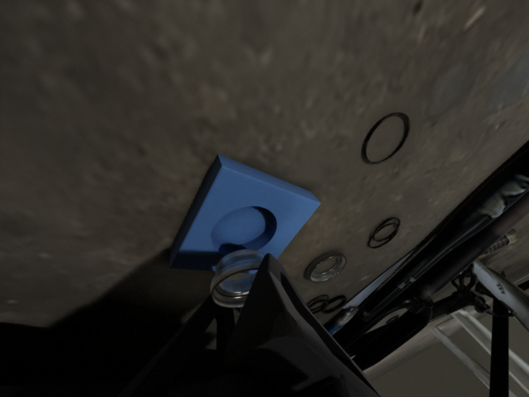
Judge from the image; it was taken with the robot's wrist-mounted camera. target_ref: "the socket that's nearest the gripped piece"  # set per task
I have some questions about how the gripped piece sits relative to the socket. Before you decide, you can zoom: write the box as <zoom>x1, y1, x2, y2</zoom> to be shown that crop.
<zoom>170, 180, 320, 330</zoom>
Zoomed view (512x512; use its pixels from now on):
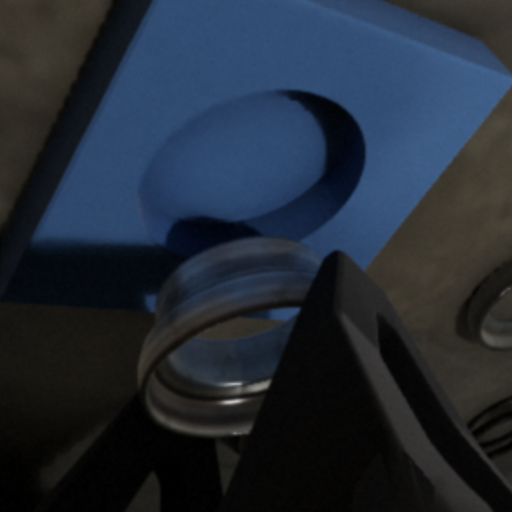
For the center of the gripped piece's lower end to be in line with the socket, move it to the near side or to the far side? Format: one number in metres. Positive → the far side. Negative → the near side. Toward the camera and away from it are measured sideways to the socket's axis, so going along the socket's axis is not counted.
-0.0189
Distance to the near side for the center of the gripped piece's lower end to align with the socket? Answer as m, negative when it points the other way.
0.0189
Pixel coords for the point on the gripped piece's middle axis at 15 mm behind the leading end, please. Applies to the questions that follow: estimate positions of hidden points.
[257, 362]
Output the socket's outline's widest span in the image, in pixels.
238 px
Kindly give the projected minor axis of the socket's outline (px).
159 px
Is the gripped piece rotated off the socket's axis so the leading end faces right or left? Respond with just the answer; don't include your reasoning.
right
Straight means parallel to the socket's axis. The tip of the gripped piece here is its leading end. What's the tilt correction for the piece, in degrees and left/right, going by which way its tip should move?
4° left
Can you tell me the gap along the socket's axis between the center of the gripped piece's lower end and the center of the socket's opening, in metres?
0.0089 m
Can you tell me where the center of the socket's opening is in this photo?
[256, 182]
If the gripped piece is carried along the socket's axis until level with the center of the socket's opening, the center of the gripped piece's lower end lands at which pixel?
[232, 256]
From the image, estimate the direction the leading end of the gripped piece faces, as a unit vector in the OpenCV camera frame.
[-0.26, -0.59, 0.76]
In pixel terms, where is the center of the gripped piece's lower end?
[243, 292]
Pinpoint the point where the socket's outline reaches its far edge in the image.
[276, 251]
